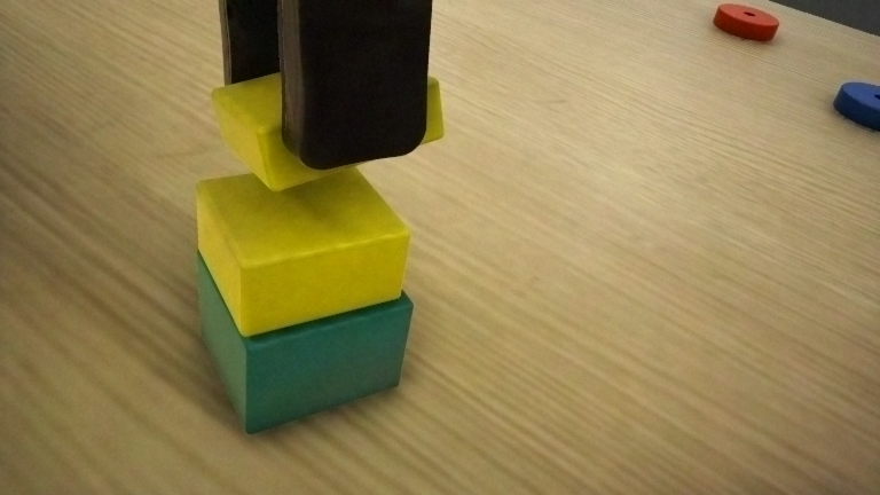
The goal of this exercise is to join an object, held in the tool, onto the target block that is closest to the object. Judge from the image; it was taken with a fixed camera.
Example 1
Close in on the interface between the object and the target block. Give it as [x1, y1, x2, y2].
[130, 0, 550, 420]
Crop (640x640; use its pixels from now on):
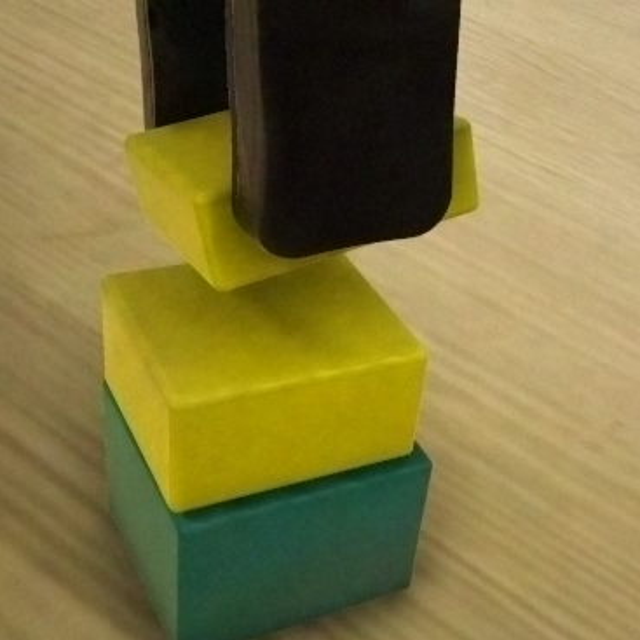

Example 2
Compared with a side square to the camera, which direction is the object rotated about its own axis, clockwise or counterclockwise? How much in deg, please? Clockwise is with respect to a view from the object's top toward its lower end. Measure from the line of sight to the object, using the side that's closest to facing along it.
19° counterclockwise

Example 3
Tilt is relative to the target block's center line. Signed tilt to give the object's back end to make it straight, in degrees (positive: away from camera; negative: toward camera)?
-7°

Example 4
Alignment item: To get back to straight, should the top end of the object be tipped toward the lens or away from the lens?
The top end should be tipped 7° toward the lens.

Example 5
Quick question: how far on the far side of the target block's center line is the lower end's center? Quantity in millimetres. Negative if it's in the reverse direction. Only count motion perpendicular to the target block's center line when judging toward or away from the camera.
2

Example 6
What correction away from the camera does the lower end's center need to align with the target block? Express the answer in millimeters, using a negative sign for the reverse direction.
-2

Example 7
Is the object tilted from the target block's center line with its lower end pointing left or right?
Right

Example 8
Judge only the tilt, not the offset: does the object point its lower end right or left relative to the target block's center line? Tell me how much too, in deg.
15° right
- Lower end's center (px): [307, 216]
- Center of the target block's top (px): [264, 311]
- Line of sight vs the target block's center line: 56°
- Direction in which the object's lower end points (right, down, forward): [0.11, 0.86, 0.50]

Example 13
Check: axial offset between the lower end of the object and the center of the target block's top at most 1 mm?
No
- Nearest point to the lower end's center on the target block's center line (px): [269, 223]
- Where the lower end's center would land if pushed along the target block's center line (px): [300, 303]
